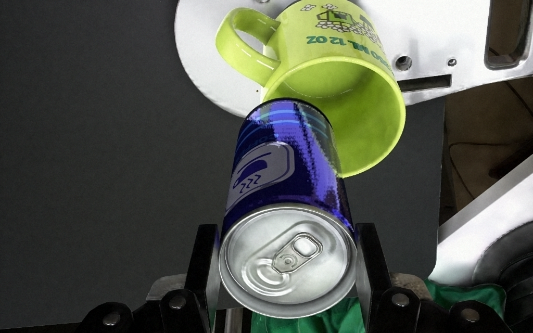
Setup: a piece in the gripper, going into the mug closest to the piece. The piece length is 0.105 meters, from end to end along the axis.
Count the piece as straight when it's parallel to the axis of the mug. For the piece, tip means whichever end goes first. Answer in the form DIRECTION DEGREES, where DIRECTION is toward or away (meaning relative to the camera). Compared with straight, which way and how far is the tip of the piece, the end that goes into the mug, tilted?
away 9.7
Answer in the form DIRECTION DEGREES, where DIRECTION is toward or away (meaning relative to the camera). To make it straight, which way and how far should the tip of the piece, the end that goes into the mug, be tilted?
toward 9.7
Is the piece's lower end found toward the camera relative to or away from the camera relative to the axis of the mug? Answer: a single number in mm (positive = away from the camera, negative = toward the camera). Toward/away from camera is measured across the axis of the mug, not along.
-9.6
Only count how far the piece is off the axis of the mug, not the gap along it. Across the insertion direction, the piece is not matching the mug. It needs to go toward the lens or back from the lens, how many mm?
Back from the lens, 9.6 mm.
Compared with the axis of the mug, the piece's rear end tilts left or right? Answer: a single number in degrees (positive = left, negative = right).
-0.5
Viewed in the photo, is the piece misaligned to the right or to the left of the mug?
Left
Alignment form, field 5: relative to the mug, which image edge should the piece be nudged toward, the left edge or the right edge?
Right edge
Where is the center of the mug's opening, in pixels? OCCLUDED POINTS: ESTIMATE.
[331, 123]
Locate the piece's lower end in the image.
[286, 142]
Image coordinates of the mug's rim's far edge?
[335, 176]
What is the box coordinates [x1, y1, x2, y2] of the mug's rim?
[264, 62, 400, 176]
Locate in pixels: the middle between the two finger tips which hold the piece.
[287, 238]
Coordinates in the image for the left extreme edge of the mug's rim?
[264, 130]
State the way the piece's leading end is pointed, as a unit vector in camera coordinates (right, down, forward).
[0.03, -0.47, 0.88]
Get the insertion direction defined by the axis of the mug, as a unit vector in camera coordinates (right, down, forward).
[0.01, -0.62, 0.79]
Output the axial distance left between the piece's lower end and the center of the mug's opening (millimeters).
28.2 mm
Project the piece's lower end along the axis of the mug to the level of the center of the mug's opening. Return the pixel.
[285, 114]
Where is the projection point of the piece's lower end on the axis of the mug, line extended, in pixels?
[336, 151]
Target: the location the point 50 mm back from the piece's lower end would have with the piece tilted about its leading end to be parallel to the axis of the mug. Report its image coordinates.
[287, 204]
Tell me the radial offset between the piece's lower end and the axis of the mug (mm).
28.2 mm
